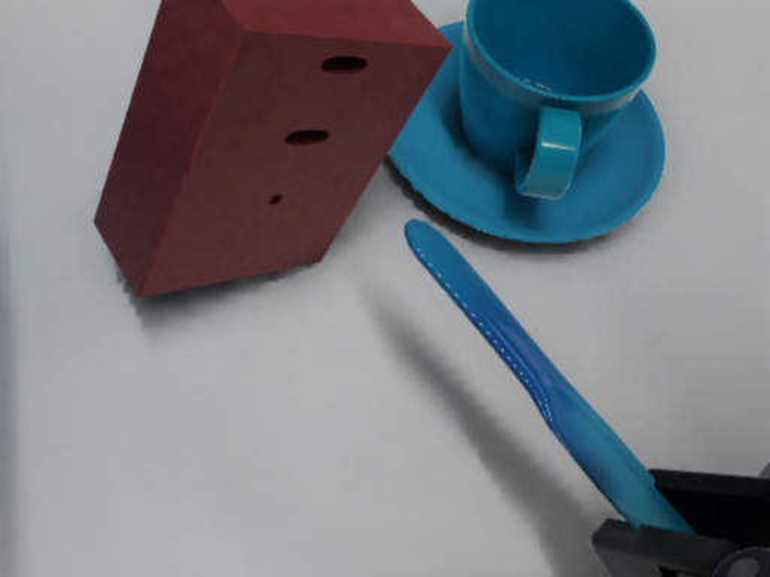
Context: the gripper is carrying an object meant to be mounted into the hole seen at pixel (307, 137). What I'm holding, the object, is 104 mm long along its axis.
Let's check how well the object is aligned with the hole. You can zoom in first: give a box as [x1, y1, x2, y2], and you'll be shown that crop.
[160, 50, 550, 440]
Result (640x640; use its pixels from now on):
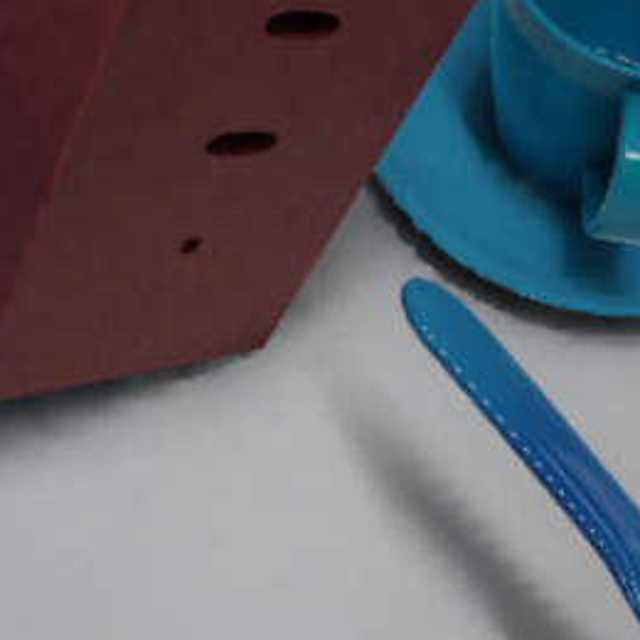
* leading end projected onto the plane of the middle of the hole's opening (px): [294, 136]
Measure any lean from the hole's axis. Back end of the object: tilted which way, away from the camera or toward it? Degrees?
Away from the camera, 14°
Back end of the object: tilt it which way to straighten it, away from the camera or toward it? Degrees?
Toward the camera, 14°
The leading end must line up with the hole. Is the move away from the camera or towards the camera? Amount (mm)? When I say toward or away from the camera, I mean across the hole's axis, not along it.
6.8 mm towards
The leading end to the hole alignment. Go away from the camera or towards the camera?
towards
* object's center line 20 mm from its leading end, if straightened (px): [494, 391]
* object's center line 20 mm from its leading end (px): [503, 393]
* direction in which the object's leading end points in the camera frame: [-0.63, -0.76, 0.14]
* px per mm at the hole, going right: 7.1
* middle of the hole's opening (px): [242, 144]
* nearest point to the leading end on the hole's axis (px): [357, 295]
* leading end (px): [409, 282]
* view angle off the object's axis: 79 deg
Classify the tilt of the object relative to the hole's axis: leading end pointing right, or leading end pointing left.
left
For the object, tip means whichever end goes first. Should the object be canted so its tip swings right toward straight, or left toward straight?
Right
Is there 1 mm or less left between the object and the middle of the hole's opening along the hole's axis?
no
